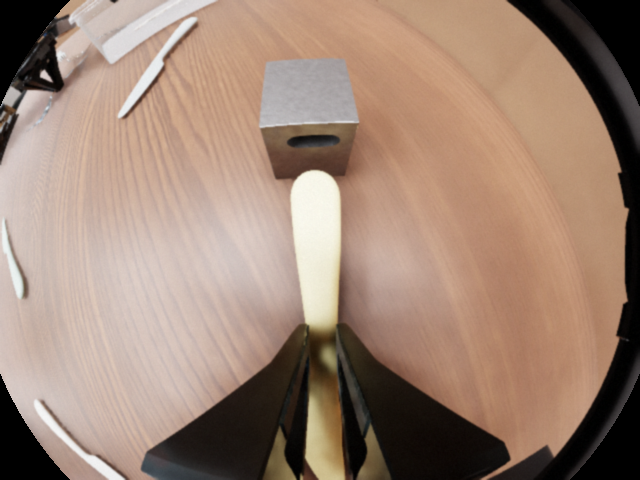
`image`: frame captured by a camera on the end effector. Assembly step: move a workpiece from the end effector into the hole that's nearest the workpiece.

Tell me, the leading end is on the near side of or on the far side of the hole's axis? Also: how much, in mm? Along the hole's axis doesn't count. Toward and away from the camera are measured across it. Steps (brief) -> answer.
Leading end at (314,171), hole at (313,141)
Gap along the axis ≈ 8.2 mm
Pushed straight in, it lands at (313,156)
Its miss has a component of 15.4 px to the far side
Scale that way ≈ 1.2 px/mm
Offset = 15.4 / 1.2 = 12.8 mm
Answer: 12.8 mm to the far side
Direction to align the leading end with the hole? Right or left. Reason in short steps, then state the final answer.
Leading end at (314,171), hole at (313,141)
Gap along the axis ≈ 8.2 mm
Pushed straight in, it lands at (313,156)
Its miss has a component of 1.7 px left
Scale that way ≈ 2.17 px/mm
Offset = 1.7 / 2.17 = 0.8 mm
Answer: right
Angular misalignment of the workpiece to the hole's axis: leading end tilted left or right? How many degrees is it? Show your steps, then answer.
Leading end at (314,171)
50 mm back along its center line: (320,279)
If it were straight, that would be at (321,279)
The difference has a component of 1.4 px left
At about 2.38 px/mm, that's 1.4 / 2.38 = 0.6 mm
Its tail end leans asin(0.6 / 50) = 1° that way, so its leading end points right
Answer: 1 degree right
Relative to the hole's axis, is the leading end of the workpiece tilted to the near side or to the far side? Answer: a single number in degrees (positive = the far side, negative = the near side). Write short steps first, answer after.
If it were straight, the workpiece would be seen about 61° from end-on
It's seen about 64° from end-on
Its tail end leans 64 - 61 = 3° to the far side, so its leading end points to the near side
Answer: -3
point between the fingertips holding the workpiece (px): (322,335)
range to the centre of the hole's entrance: 10.7 cm
